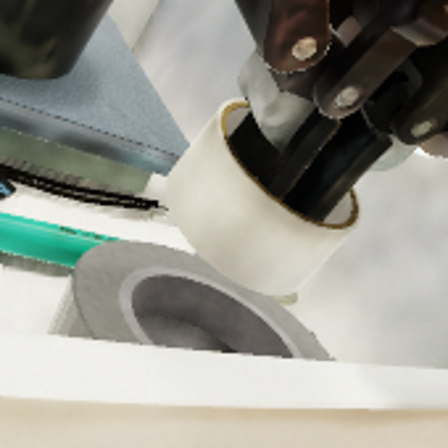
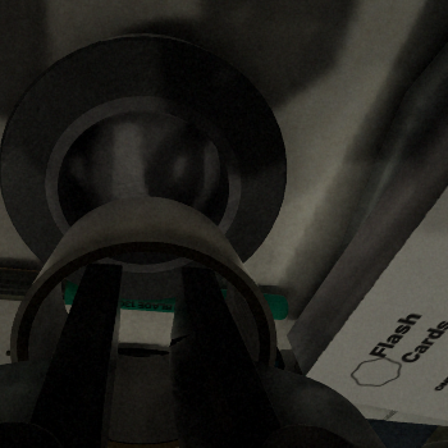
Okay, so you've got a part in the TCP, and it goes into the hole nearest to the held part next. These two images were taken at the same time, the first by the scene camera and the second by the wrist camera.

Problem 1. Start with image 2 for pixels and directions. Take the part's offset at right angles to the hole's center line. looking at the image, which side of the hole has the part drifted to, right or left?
right
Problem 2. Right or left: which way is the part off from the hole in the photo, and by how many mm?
Right, 0.9 mm
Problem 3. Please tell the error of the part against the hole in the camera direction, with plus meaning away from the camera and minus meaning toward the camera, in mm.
+10.6 mm
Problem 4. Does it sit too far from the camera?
Yes.
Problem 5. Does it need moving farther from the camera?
No.
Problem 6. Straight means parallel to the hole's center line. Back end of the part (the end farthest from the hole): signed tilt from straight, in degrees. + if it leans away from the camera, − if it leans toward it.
-13°
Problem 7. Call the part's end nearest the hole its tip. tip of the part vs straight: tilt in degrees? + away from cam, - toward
+13°
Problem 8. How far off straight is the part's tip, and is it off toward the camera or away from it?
13°, away from the camera
